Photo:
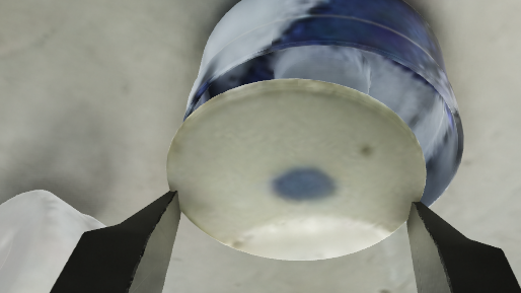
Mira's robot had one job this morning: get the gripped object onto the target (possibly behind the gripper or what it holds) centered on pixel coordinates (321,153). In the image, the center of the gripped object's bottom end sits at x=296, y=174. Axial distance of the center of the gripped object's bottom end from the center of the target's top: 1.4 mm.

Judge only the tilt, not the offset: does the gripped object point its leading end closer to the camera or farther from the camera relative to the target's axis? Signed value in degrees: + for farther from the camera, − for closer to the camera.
0
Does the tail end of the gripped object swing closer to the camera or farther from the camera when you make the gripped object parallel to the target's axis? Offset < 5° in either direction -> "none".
none
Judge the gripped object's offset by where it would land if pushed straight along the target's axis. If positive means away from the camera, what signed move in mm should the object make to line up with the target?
-5.7 mm
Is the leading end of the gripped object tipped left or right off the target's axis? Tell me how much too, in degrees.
0°
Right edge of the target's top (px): x=463, y=157
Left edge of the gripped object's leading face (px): x=168, y=171
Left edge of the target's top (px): x=180, y=149
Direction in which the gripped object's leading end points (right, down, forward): [0.02, -0.68, 0.73]
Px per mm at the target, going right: 4.5
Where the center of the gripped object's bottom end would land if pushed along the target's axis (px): x=296, y=170
